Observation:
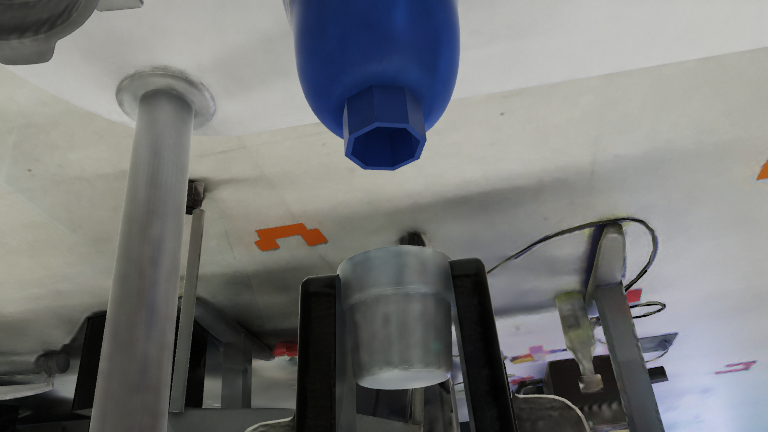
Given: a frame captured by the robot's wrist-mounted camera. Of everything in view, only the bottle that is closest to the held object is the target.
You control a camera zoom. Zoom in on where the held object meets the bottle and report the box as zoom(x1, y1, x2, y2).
zoom(220, 42, 610, 432)
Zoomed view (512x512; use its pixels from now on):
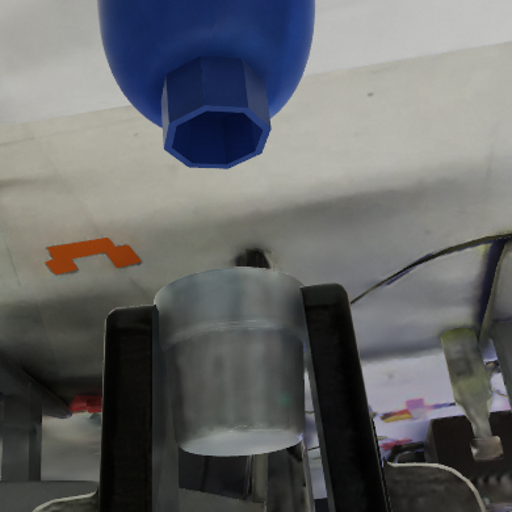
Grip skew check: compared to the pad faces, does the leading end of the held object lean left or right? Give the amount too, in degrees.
Right, 1 deg
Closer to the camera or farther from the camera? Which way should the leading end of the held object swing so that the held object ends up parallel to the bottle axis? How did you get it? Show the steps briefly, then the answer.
If it were straight, the held object would be seen about 65° from end-on
It's seen about 68° from end-on
Its rear end leans 68 - 65 = 3° farther from the camera, so its leading end points closer to the camera
=> Farther
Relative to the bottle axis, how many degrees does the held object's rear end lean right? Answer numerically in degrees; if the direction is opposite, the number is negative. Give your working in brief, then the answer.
Leading end at (230, 296)
20 mm back along its center line: (240, 420)
If it were straight, that would be at (241, 418)
The difference has a component of 1.1 px left
At about 6.7 px/mm, that's 1.1 / 6.7 = 0.2 mm
Its rear end leans asin(0.2 / 20) = 1° that way, so its leading end points right
=> -1
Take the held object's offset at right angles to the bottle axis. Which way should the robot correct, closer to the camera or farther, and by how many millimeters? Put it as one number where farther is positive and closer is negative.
-1.7 mm
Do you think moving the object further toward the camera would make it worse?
No
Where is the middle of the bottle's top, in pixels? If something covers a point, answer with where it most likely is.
(216, 139)
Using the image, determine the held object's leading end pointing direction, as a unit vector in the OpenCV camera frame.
[-0.07, -0.89, 0.45]
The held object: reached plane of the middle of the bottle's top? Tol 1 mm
No
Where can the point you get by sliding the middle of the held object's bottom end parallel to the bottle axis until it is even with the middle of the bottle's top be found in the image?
(216, 144)
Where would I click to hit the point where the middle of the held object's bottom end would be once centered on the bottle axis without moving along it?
(230, 292)
